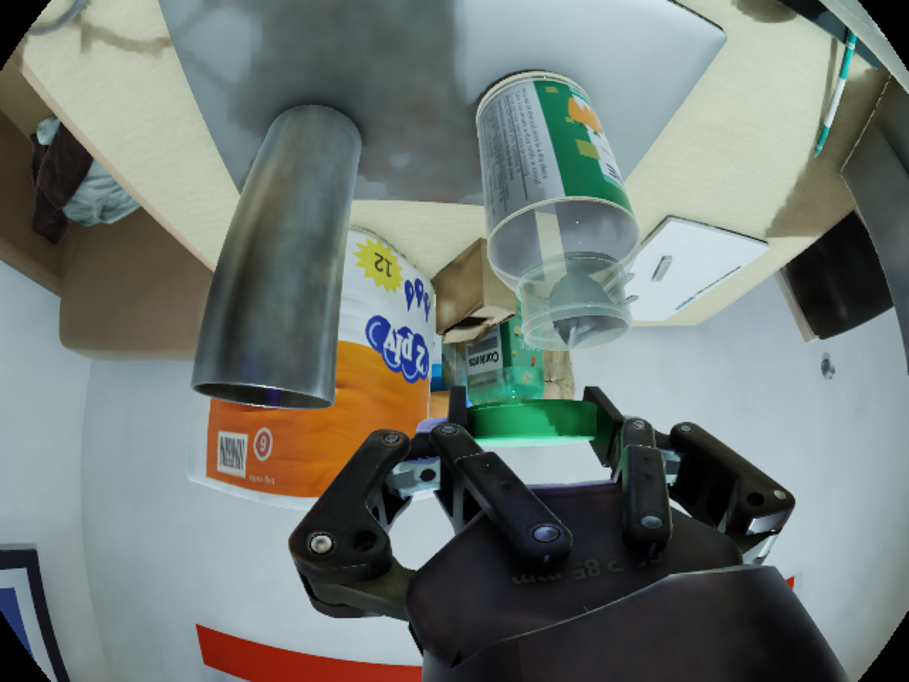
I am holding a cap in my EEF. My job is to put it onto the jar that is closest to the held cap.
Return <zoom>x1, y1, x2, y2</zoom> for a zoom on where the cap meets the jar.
<zoom>330, 160, 660, 490</zoom>
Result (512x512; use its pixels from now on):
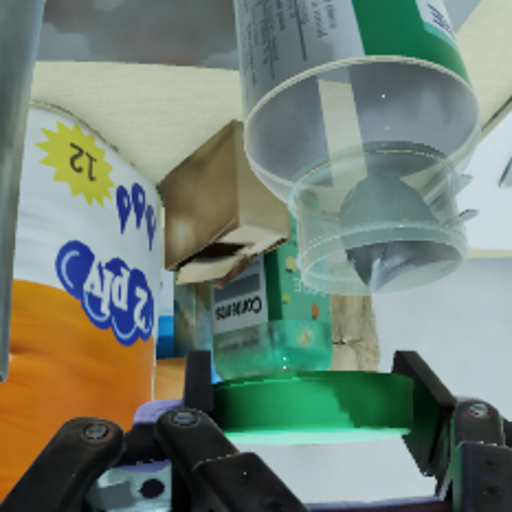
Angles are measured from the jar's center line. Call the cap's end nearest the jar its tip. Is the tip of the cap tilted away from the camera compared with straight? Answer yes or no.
yes
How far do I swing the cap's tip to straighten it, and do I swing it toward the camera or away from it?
2°, toward the camera
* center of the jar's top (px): [384, 271]
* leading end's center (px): [309, 389]
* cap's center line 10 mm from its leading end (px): [309, 424]
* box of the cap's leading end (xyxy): [205, 370, 413, 403]
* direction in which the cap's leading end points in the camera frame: [0.02, -0.94, 0.34]
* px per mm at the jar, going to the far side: 1.0
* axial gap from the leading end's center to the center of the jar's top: 34 mm
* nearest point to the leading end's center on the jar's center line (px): [396, 384]
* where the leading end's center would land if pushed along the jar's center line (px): [301, 274]
